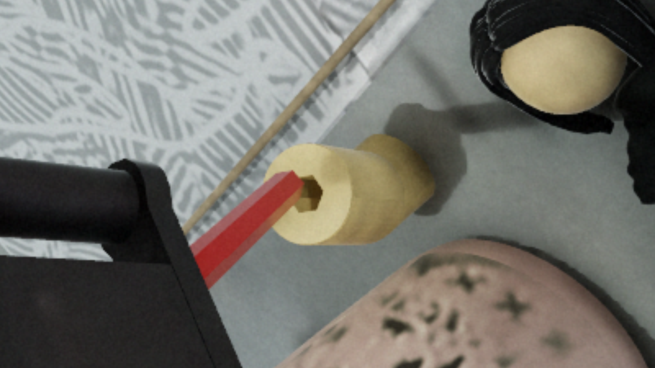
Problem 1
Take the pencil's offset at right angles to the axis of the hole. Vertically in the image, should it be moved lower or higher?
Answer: Lower

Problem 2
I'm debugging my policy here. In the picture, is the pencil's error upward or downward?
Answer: Upward

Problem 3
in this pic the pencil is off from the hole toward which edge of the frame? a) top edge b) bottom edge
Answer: a

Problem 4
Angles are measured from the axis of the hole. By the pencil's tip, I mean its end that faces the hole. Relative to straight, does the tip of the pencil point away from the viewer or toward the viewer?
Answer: away

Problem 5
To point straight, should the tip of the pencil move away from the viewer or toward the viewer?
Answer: toward

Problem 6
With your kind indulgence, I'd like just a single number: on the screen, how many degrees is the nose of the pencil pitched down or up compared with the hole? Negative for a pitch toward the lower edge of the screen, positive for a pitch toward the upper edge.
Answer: +15°

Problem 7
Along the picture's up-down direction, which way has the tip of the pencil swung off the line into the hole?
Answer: Upward

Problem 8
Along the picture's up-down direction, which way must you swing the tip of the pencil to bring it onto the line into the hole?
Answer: Downward

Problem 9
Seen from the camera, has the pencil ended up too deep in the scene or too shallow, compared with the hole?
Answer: Too shallow

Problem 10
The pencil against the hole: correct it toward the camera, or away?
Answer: away
